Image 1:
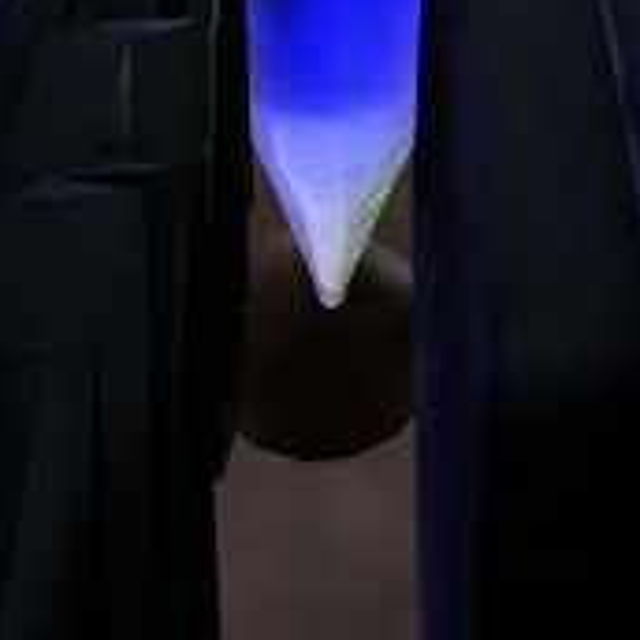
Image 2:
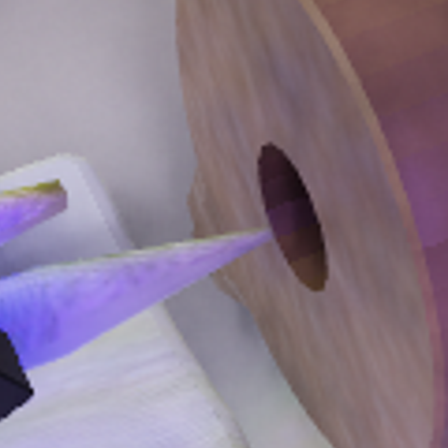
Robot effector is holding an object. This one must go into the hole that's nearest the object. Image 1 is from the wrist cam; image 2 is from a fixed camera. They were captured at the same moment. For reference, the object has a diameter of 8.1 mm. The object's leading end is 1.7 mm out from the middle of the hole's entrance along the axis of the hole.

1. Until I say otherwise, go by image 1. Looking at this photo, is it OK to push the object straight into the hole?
Yes. It's lined up and straight, so push it straight in.
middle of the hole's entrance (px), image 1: (317,340)
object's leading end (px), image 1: (330,296)
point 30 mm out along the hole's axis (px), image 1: (305,39)
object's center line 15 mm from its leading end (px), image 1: (332,158)
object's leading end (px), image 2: (269,232)
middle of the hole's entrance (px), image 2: (291,218)
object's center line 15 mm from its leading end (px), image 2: (104,292)
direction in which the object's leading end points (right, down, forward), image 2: [0.94, -0.34, 0.02]
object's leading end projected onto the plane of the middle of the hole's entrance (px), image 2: (287,225)
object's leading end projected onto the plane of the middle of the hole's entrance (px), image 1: (331,310)

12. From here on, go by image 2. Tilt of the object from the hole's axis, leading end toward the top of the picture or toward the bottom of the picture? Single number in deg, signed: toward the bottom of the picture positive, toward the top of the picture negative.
1

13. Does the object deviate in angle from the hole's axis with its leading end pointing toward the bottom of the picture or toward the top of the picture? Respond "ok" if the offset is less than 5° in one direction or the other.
ok

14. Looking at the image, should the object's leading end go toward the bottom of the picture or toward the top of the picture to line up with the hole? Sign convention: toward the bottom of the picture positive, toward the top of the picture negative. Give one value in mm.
-0.5
